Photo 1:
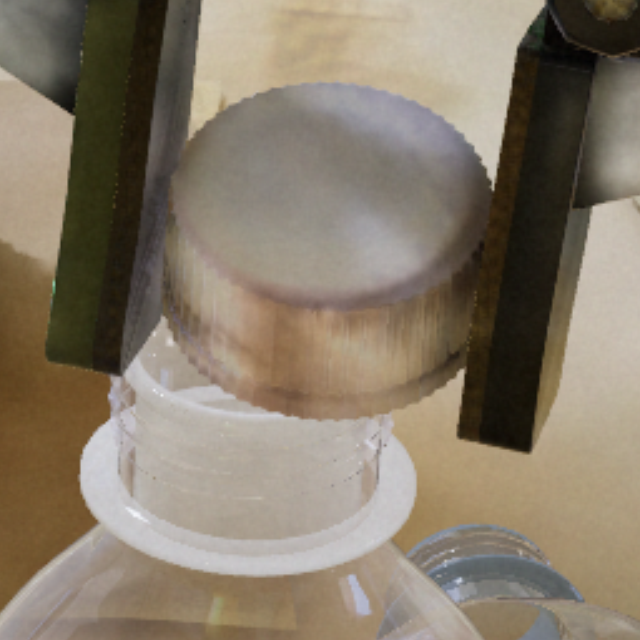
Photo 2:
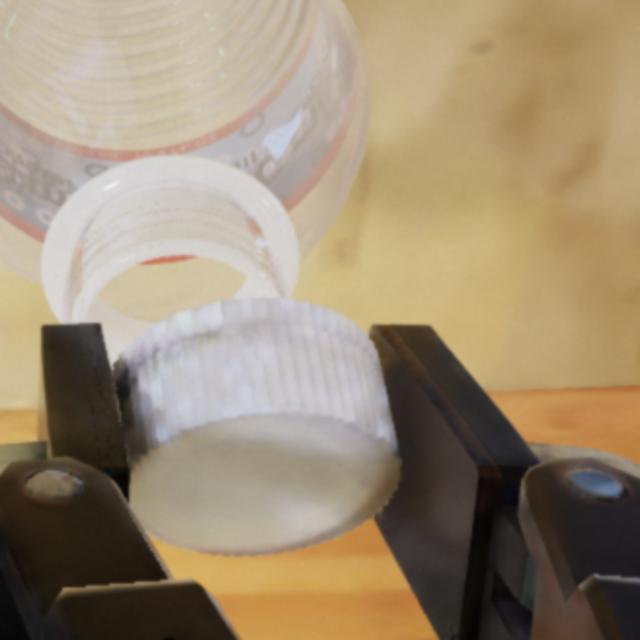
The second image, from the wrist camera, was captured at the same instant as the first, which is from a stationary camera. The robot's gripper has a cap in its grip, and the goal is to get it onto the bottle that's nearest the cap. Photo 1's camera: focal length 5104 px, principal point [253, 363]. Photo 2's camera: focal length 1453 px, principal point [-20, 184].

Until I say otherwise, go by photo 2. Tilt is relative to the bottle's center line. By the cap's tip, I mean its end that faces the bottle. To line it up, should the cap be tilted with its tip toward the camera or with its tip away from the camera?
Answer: Tilt it 16° with its tip away from the camera.
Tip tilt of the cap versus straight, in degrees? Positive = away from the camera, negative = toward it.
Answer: -16°
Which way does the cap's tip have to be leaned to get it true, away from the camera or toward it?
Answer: Away
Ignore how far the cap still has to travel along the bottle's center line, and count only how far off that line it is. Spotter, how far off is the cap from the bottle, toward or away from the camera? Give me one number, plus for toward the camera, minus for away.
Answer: -2 mm
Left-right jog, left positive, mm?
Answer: 6 mm
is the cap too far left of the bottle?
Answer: no
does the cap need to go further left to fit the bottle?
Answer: yes
